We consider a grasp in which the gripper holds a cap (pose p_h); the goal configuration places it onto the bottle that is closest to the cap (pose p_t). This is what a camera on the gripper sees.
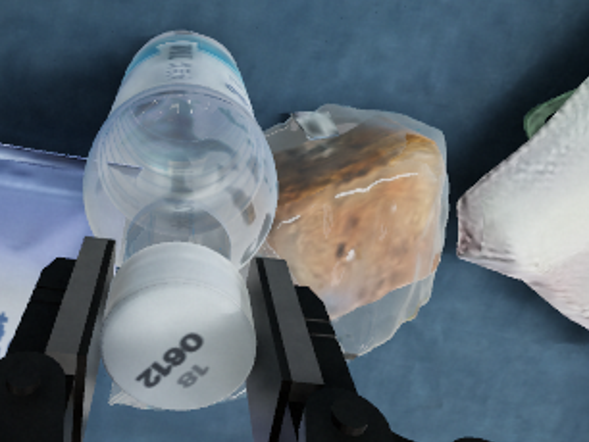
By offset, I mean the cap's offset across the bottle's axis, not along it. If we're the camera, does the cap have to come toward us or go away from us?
toward us
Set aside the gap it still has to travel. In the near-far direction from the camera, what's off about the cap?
It's too far from the camera.
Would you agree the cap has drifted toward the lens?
No
